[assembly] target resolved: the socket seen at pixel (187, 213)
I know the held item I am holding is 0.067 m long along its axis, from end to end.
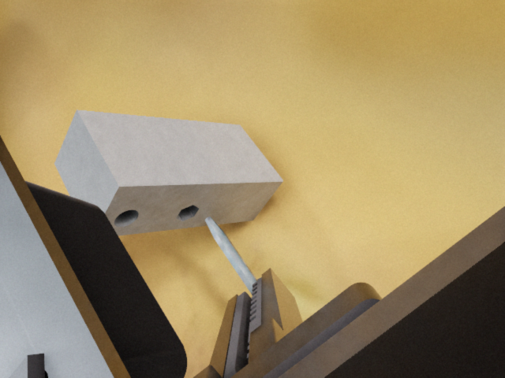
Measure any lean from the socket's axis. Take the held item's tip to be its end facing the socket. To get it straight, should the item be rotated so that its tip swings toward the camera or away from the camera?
Away from the camera
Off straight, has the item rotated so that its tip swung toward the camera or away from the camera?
Toward the camera
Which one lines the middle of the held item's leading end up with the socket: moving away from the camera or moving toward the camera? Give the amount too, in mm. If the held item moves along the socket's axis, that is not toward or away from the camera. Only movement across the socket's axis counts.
toward, 8.0 mm
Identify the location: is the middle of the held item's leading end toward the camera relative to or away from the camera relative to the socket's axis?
away
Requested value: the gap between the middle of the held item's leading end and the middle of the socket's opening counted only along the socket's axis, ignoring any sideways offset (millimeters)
1.6 mm
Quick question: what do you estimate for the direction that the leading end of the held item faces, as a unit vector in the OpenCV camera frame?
[-0.55, -0.74, 0.39]
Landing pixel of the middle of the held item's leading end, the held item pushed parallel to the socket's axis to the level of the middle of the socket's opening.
(205, 215)
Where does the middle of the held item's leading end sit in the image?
(207, 218)
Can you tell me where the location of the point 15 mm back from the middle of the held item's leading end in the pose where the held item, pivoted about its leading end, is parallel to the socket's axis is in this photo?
(229, 251)
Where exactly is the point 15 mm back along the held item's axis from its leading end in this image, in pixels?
(230, 252)
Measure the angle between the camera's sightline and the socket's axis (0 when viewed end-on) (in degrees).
61 degrees
